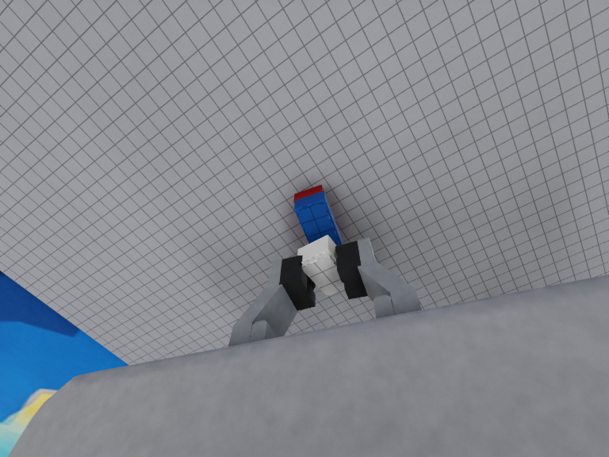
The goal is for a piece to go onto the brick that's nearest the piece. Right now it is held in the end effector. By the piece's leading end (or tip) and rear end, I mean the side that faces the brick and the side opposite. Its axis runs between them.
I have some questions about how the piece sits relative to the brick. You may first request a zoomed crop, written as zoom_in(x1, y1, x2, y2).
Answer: zoom_in(280, 130, 450, 300)
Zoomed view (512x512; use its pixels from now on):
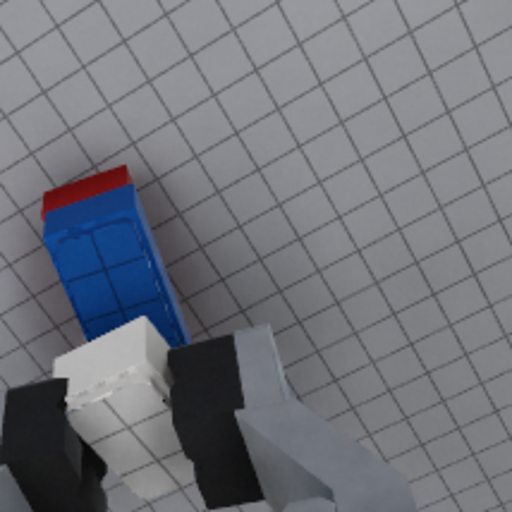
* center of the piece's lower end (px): [140, 388]
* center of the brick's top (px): [137, 348]
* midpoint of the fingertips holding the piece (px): [134, 385]
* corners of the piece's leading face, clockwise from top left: [53, 359], [144, 314], [224, 415], [137, 453]
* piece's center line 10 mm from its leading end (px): [142, 436]
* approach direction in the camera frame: [0.02, -0.49, 0.87]
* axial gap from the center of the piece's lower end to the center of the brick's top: 16.0 mm
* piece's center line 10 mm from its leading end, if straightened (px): [143, 428]
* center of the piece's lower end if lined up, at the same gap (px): [141, 405]
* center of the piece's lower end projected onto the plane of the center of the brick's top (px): [137, 332]
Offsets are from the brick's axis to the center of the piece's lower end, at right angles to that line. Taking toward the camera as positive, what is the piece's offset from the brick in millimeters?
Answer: 3.2 mm
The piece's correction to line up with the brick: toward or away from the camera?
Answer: Away
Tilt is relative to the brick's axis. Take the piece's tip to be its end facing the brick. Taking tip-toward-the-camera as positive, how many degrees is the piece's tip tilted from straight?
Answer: 8 degrees
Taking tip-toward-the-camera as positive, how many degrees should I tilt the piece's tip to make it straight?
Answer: -8 degrees
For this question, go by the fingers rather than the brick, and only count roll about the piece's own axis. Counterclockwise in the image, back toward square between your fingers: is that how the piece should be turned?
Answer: No
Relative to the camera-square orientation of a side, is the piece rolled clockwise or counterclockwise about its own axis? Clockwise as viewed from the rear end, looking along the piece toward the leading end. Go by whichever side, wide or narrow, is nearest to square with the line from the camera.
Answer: counterclockwise
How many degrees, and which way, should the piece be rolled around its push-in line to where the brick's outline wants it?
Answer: 13° clockwise.
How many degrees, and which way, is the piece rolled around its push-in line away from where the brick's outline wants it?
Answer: 13° counterclockwise.
